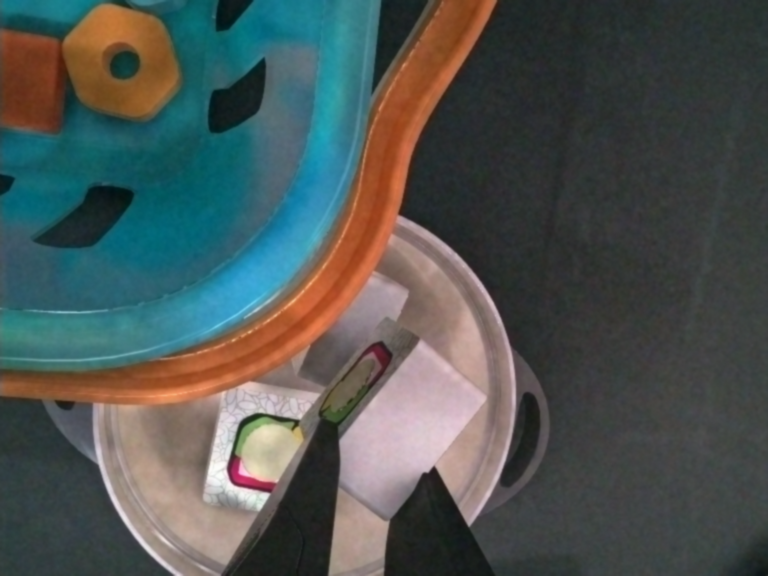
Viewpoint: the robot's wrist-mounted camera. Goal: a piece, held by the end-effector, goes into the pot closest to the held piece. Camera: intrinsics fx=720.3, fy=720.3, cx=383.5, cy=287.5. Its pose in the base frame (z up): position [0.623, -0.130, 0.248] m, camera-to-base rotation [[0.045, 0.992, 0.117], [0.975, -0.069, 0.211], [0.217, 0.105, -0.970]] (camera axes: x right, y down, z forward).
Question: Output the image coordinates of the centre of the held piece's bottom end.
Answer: (371, 392)

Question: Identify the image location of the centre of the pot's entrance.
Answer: (318, 411)

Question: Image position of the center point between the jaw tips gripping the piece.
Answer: (359, 451)

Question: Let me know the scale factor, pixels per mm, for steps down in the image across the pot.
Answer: 3.6

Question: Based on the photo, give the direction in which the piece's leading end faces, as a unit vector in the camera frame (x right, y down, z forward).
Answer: [-0.21, -0.10, 0.97]

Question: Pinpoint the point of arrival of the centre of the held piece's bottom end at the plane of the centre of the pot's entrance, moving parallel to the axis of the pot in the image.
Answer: (368, 388)

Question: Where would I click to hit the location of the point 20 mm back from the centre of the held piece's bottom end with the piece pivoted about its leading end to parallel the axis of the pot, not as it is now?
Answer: (388, 412)

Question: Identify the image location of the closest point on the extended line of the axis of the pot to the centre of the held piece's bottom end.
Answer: (319, 414)

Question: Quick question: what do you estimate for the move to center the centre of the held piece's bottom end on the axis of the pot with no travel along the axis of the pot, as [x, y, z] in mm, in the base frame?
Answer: [4.7, -14.3, 0.0]

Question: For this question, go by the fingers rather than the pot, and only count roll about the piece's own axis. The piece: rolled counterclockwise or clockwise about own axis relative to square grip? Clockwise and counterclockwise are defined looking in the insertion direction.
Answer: clockwise

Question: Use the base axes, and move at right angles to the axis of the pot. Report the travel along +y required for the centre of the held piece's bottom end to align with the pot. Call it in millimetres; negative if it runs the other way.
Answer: -14.3

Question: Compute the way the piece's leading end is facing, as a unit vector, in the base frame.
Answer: [0.01, 0.00, -1.00]

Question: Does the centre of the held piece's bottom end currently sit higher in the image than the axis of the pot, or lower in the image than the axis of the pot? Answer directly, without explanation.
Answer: higher

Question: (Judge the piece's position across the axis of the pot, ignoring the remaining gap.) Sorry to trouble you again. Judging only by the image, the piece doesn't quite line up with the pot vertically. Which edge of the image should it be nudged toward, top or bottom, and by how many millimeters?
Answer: Bottom, 5.4 mm
